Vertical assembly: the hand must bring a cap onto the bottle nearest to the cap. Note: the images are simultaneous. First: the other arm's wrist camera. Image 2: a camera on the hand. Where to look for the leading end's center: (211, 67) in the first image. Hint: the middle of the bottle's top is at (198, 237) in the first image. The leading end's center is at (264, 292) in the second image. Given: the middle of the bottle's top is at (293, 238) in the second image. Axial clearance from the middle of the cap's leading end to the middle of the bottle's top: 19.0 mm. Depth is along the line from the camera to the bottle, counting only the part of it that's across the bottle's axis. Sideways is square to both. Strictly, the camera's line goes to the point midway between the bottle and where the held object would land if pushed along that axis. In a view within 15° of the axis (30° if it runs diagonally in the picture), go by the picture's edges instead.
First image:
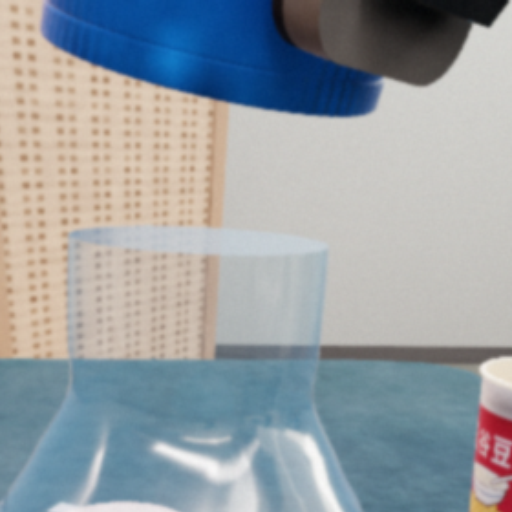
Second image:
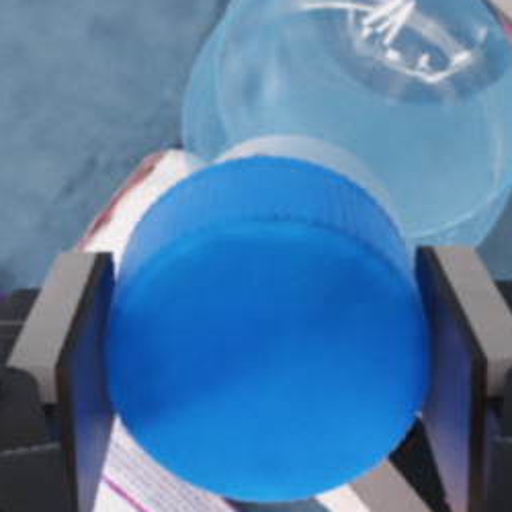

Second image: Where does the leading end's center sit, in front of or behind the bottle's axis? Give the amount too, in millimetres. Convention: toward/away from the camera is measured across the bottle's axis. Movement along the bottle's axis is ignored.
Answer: In front, 0.6 mm
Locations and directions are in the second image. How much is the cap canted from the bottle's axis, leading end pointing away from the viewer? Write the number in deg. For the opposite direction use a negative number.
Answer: 6
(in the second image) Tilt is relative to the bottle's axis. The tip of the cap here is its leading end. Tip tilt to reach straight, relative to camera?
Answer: 6° toward the camera.
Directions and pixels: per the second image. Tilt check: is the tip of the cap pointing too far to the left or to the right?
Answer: left
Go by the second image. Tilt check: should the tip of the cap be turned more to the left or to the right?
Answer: right
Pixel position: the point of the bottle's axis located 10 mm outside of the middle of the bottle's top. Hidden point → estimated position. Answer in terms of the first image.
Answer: (202, 151)
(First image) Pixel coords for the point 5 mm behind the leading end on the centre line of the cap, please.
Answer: (220, 18)
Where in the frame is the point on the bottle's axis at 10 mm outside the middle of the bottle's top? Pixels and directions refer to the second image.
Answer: (278, 267)
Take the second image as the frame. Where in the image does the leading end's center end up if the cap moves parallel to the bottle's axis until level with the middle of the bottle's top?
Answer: (293, 235)
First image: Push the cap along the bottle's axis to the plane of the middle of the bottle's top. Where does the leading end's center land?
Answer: (202, 237)
